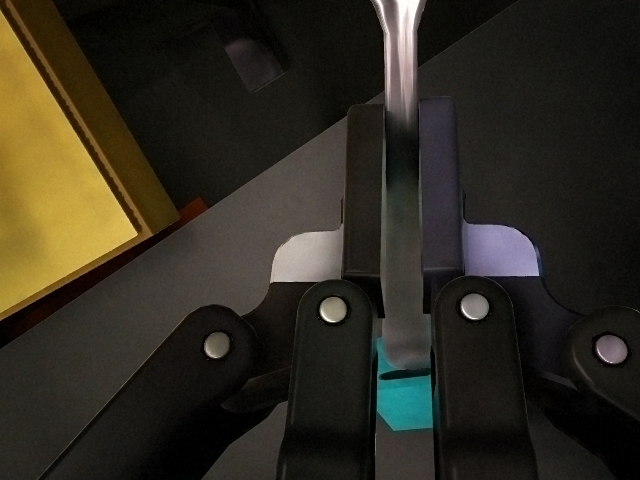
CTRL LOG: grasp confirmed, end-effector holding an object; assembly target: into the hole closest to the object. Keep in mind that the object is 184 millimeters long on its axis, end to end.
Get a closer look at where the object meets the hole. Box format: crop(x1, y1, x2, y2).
crop(290, 240, 470, 420)
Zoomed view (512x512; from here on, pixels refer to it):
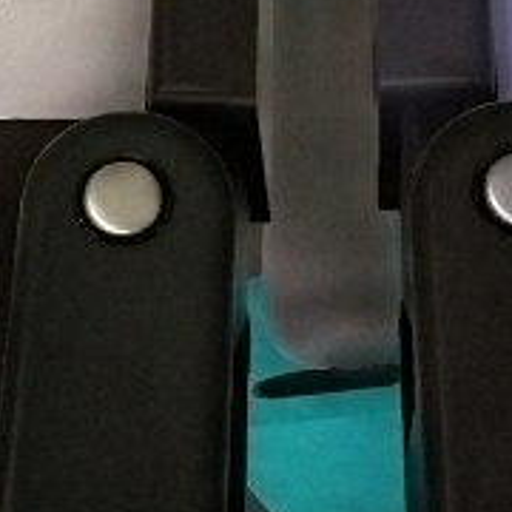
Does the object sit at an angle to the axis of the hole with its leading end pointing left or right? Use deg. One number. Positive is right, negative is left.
-15
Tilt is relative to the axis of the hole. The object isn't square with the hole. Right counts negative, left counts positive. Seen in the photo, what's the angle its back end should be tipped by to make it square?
15°
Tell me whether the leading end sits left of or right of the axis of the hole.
Right
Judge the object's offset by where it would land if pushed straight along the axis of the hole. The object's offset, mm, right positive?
1.9 mm
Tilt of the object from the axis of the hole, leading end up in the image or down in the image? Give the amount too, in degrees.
Down, 3°
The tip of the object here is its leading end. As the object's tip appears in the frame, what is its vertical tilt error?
Tip tilted down
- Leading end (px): (336, 364)
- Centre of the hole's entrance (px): (328, 379)
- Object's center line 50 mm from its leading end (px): (321, 73)
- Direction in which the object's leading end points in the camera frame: [0.13, 0.67, 0.73]
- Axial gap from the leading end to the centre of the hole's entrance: 3.2 mm
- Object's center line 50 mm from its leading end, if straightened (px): (177, 122)
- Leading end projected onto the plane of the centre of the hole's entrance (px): (344, 377)
